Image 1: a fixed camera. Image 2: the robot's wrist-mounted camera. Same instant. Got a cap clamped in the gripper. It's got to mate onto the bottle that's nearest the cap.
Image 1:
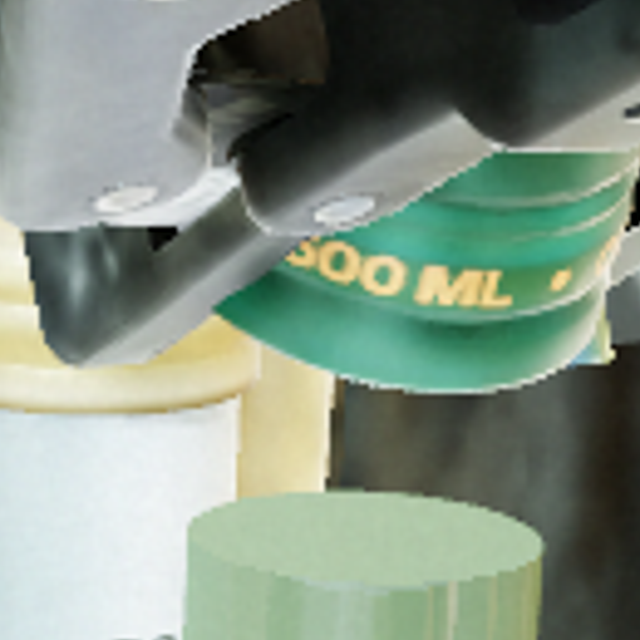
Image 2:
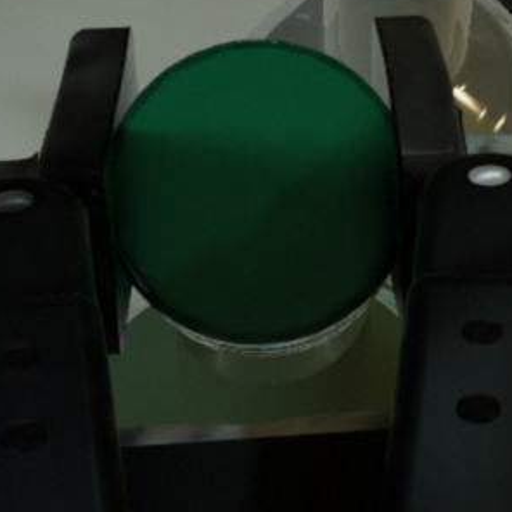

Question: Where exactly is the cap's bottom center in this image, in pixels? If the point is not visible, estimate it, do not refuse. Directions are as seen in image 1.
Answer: (376, 282)
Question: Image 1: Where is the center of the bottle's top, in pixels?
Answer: (363, 536)
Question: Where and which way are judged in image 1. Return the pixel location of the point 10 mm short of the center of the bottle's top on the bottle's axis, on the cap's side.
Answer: (371, 400)
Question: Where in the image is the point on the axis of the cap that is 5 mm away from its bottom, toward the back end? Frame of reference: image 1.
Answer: (393, 222)
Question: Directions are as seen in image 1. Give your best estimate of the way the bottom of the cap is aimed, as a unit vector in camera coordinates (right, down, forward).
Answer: [-0.14, 0.81, 0.57]
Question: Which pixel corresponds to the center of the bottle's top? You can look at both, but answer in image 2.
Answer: (269, 288)
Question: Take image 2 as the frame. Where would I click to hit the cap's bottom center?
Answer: (263, 219)
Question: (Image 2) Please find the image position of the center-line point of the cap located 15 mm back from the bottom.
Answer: (260, 200)
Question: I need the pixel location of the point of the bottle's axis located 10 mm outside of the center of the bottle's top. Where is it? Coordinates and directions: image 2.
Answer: (266, 252)
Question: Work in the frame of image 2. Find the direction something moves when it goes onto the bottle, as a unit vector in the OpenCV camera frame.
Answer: [-0.06, 0.52, 0.85]
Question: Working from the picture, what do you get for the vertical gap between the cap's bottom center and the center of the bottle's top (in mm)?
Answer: 18.6
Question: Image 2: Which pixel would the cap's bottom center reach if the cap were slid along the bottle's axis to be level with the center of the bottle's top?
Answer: (269, 289)
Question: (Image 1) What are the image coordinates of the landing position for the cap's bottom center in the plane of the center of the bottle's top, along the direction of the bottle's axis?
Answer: (363, 536)
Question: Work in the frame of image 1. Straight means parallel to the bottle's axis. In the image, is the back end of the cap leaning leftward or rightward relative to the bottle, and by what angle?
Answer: Rightward, 11°
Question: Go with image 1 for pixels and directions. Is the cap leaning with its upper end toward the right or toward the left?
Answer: Its upper end is leaning toward the right.
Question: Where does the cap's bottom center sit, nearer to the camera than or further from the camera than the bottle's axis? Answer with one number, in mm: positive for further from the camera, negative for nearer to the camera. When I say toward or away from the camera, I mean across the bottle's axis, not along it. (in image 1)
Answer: -0.1
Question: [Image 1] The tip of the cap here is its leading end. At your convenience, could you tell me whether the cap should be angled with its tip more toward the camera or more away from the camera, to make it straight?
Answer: Toward
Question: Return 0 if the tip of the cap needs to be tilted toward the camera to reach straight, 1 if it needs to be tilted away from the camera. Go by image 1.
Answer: 0
